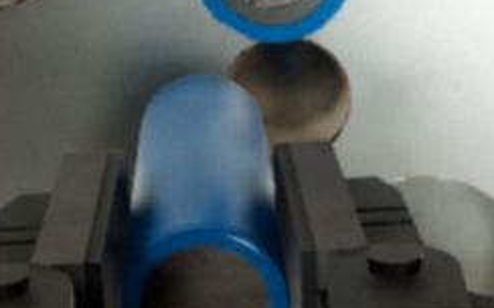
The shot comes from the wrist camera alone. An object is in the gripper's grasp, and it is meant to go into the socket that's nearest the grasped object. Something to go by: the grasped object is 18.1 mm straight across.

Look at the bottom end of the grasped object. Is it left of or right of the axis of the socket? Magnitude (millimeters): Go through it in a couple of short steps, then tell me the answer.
Leading end at (202, 132), socket at (286, 99)
Gap along the axis ≈ 2.0 mm
Pushed straight in, it lands at (203, 128)
Its miss has a component of 79.9 px left
Scale that way ≈ 6.73 px/mm
Offset = 79.9 / 6.73 = 11.9 mm
Answer: 11.9 mm left
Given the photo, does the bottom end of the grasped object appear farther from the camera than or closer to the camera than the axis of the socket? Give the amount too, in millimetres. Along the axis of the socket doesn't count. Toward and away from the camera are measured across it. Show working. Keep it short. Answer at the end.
Leading end at (202, 132), socket at (286, 99)
Gap along the axis ≈ 2.0 mm
Pushed straight in, it lands at (203, 128)
Its miss has a component of 37.1 px farther from the camera
Scale that way ≈ 6.45 px/mm
Offset = 37.1 / 6.45 = 5.8 mm
Answer: 5.8 mm farther
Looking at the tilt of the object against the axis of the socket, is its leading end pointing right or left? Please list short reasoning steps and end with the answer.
Leading end at (202, 132)
50 mm back along its center line: (204, 258)
If it were straight, that would be at (178, 265)
The difference has a component of 24.7 px right
At about 8.72 px/mm, that's 24.7 / 8.72 = 2.8 mm
Its back end leans asin(2.8 / 50) = 3° that way, so its leading end points left
Answer: left
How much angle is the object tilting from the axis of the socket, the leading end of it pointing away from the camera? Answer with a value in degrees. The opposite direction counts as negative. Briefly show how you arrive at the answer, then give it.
Leading end at (202, 132)
50 mm back along its center line: (204, 258)
If it were straight, that would be at (178, 265)
The difference has a component of 9.2 px closer to the camera
At about 7.98 px/mm, that's 9.2 / 7.98 = 1.2 mm
Its back end leans asin(1.2 / 50) = 1° that way, so its leading end points farther from the camera
Answer: 1
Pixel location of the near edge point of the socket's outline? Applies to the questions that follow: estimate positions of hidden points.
(292, 37)
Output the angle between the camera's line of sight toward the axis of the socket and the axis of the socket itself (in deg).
17
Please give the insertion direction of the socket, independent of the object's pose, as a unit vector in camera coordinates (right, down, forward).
[-0.03, -0.39, 0.92]
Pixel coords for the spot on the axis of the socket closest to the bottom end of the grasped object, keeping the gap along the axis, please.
(286, 103)
